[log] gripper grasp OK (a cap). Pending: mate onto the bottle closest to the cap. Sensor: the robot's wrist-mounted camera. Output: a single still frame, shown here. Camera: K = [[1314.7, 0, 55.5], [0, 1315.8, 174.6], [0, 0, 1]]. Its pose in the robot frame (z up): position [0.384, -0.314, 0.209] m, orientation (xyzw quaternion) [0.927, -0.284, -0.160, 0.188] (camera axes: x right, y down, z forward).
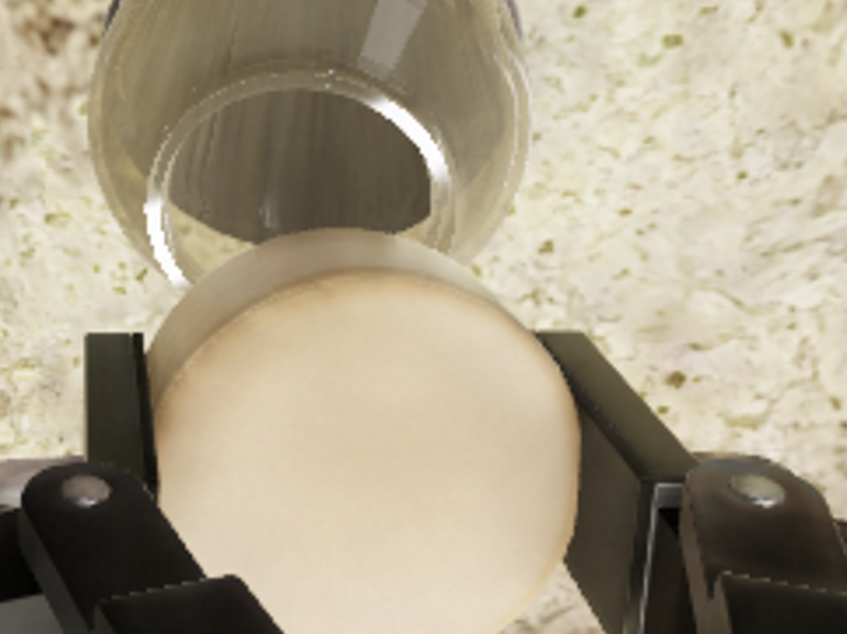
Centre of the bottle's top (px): (296,215)
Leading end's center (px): (329,413)
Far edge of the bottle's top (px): (293,345)
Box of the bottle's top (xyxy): [145, 74, 457, 344]
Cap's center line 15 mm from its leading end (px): (353,465)
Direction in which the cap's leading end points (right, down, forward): [0.02, -0.22, 0.97]
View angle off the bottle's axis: 27.9°
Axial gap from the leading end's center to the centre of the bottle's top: 19.1 mm
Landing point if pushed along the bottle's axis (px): (330,331)
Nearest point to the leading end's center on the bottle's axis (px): (292,289)
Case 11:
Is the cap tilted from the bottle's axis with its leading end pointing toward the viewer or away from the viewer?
Away
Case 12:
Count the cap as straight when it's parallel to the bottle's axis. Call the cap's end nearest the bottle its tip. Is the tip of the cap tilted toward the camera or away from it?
away
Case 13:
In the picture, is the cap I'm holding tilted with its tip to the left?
Yes
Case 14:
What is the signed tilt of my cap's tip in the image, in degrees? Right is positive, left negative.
-10.4°
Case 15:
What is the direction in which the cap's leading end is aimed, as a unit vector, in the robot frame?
[-0.28, -0.09, -0.96]
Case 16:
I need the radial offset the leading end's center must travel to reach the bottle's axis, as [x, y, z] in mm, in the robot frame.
[5.7, 17.8, 0.0]
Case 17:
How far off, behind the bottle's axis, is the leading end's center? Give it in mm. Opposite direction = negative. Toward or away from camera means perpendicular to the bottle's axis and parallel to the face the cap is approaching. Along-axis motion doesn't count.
+18.1
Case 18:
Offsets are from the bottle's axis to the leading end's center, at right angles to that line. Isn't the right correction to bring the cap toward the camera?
Yes
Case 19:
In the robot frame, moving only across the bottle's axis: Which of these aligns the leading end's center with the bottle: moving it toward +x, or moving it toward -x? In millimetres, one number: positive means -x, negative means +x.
-5.7
